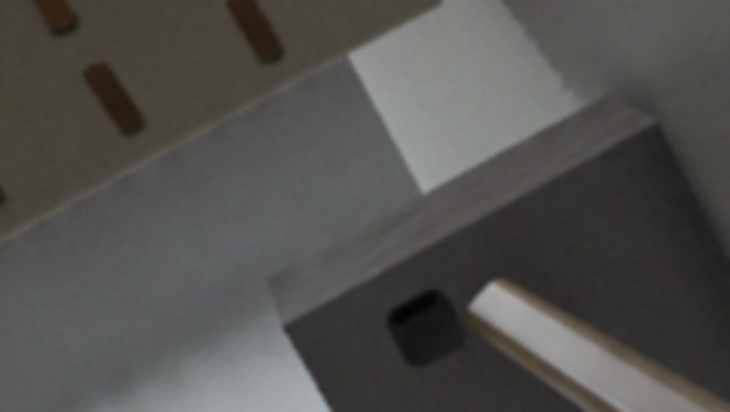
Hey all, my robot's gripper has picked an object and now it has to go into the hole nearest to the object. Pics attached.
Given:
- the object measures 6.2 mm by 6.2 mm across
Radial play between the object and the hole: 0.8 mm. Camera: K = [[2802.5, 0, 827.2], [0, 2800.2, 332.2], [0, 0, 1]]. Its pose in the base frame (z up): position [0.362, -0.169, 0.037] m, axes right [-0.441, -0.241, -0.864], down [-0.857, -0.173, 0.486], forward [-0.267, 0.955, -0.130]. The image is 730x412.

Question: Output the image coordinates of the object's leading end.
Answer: [500, 312]

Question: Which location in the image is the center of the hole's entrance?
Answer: [426, 328]

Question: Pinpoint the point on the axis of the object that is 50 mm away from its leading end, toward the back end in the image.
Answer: [601, 375]

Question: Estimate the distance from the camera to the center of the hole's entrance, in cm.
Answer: 32.4 cm

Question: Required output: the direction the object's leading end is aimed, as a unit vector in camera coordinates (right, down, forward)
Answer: [-0.29, -0.12, 0.95]

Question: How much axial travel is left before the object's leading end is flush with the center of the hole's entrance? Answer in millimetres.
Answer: Can't tell exactly from nearly end-on: about 0 to 31 mm. A side view would help.

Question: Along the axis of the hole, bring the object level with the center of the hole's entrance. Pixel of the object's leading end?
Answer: [471, 275]

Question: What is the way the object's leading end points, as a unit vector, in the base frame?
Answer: [-0.02, 1.00, 0.07]

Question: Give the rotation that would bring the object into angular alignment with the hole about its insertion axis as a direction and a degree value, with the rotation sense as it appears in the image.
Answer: clockwise 16 deg

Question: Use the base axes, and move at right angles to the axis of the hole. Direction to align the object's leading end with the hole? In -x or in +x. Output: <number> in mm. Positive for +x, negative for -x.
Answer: -2.9

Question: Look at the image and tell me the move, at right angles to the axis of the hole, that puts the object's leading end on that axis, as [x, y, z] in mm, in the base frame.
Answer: [-2.9, 0.0, 7.5]

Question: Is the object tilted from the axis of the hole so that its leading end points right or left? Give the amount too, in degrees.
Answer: left, 3°

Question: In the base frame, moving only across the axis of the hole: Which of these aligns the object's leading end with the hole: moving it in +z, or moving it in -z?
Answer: +z

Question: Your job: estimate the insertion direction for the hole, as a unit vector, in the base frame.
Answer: [0.00, 1.00, 0.00]

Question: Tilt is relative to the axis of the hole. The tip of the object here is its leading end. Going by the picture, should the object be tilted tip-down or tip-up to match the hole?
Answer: tip-up

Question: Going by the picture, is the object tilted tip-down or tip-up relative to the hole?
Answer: tip-down

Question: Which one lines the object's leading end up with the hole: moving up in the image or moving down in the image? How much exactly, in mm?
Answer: down, 6.0 mm

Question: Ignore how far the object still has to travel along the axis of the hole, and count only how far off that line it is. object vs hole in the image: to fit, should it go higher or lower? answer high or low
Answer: low

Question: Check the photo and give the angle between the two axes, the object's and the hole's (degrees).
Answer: 4°
